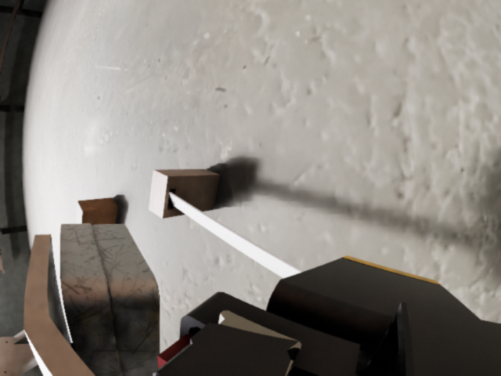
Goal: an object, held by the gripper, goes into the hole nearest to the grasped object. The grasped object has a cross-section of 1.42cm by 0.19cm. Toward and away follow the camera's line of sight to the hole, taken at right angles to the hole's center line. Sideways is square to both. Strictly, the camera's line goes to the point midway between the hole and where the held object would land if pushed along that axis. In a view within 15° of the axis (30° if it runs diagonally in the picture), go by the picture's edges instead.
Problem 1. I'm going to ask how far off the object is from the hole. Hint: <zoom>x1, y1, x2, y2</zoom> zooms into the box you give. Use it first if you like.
<zoom>140, 150, 240, 250</zoom>
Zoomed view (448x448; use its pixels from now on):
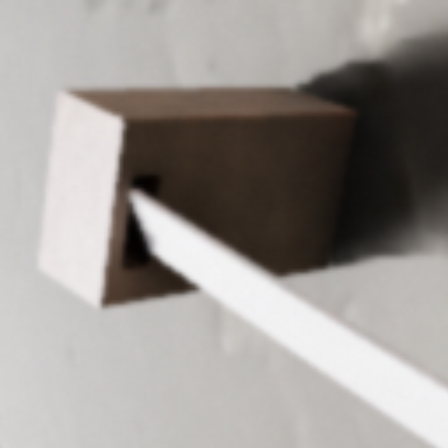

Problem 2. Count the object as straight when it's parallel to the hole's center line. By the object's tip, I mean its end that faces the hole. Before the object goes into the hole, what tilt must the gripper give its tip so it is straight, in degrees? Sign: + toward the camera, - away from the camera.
+10°

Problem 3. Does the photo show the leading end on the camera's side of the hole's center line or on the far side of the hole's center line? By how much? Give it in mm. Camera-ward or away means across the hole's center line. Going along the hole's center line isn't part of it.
0 mm

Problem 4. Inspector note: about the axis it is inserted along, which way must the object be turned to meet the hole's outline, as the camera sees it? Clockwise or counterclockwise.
clockwise

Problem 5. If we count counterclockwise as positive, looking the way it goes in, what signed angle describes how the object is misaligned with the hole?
28°

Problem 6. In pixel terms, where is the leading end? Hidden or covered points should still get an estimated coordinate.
[143, 220]

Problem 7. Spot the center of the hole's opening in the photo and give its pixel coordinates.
[140, 222]

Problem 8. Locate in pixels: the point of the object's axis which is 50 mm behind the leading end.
[284, 314]

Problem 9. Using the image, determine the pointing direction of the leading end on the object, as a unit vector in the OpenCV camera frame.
[-0.68, -0.27, 0.68]

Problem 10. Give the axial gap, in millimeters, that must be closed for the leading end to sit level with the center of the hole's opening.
1 mm

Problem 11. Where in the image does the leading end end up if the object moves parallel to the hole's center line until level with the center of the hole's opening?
[140, 219]

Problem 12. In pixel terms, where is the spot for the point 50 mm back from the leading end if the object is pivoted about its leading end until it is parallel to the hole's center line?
[323, 317]

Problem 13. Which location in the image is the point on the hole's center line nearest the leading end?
[143, 224]
